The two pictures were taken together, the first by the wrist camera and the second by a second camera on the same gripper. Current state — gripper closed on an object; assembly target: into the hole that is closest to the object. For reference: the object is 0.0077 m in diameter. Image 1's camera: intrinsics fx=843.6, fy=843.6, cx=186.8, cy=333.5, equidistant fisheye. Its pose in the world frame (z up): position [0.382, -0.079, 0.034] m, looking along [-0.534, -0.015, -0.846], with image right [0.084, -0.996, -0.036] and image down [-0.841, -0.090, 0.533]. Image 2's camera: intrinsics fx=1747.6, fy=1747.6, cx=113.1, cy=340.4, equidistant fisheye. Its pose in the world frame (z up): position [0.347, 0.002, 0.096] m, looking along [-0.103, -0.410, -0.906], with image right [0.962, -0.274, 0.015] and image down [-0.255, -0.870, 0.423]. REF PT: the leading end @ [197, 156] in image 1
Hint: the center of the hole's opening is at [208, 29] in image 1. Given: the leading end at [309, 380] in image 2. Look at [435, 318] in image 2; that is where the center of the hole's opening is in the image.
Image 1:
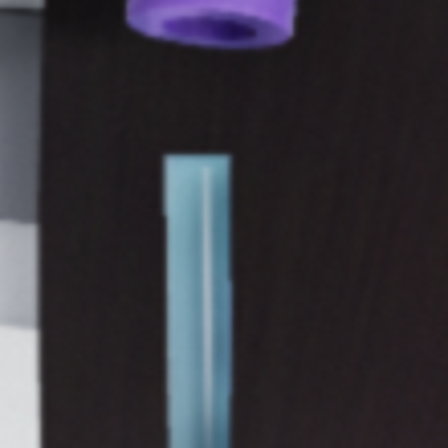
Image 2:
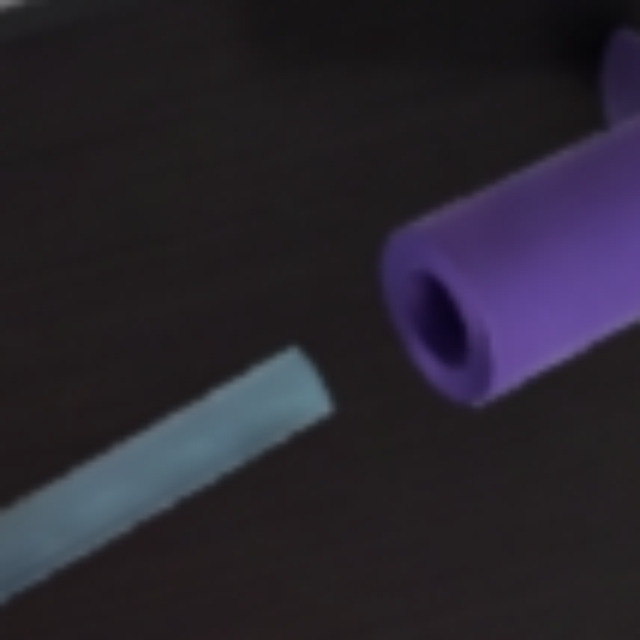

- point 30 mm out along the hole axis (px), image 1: [186, 274]
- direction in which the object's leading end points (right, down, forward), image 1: [-0.01, -0.98, -0.20]
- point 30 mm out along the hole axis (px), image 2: [191, 441]
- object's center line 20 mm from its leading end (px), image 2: [140, 477]
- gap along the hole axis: 15.7 mm
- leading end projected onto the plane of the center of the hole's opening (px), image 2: [433, 318]
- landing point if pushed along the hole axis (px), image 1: [209, 30]

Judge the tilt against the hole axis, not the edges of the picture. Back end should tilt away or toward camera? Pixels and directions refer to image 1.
toward

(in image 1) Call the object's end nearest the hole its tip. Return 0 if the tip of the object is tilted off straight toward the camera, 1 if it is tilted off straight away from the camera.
0

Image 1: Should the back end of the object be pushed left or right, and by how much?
Left, 6°

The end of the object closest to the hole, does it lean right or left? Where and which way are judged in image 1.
It leans left.

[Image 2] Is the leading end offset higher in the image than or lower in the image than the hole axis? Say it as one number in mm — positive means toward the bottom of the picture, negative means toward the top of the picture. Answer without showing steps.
-0.2

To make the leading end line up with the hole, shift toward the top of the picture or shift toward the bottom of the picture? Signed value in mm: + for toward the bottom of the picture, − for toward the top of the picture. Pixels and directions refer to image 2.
+0.2
